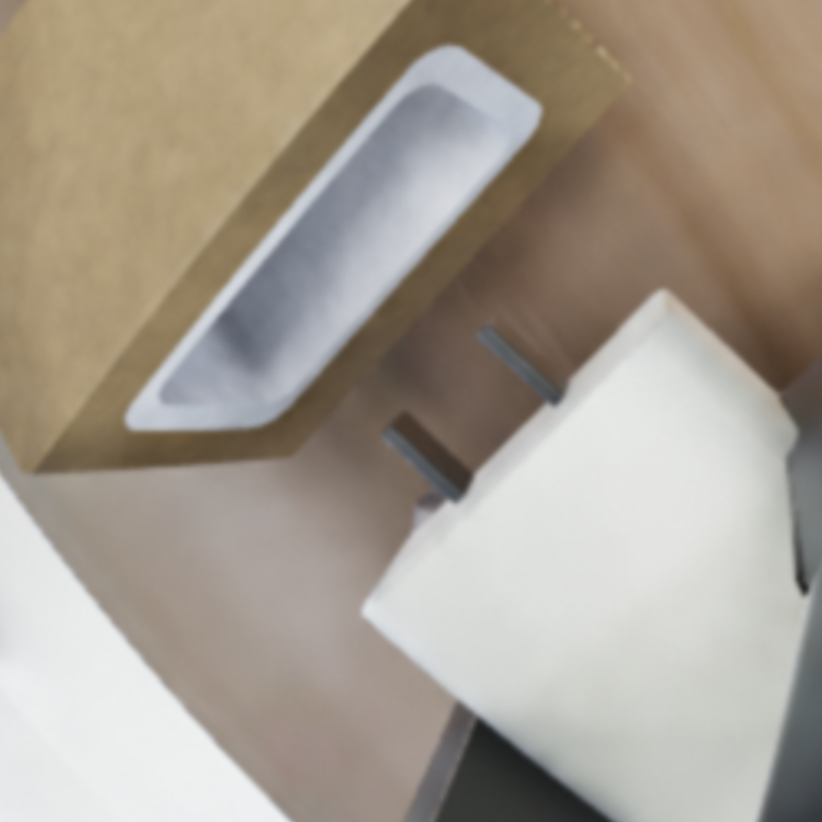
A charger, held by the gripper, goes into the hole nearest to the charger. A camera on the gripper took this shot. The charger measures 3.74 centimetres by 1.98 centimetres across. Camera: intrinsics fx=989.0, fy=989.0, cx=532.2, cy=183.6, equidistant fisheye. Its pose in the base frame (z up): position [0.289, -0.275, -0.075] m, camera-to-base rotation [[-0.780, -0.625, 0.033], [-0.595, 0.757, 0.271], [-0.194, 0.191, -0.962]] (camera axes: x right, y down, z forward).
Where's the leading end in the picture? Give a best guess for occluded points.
(439, 373)
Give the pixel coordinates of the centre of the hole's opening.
(338, 265)
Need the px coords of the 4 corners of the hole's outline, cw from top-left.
(421, 74), (520, 134), (280, 405), (145, 405)
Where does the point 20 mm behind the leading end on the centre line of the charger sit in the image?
(603, 526)
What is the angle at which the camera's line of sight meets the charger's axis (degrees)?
90°
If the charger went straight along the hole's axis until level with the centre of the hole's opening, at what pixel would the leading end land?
(348, 267)
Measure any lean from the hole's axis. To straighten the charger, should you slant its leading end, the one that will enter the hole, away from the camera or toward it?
away
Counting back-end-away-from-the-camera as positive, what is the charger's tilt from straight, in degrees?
18 degrees
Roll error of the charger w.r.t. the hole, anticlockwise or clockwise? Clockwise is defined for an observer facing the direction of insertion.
clockwise
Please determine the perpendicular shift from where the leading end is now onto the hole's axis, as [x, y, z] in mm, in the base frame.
[0.7, -0.2, 1.6]
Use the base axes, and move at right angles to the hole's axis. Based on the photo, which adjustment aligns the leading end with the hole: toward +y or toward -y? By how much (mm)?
0 mm
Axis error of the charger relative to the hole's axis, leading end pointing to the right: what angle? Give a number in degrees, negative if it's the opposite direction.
-6
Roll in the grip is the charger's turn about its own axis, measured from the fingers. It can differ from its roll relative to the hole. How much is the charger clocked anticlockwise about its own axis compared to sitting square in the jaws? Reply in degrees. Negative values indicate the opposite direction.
-9
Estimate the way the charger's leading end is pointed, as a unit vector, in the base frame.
[1.00, -0.07, -0.06]
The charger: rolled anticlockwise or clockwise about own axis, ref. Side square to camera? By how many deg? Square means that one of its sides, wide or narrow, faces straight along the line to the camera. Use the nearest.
anticlockwise, 17°
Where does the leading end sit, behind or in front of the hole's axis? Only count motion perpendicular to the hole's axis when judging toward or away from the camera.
behind
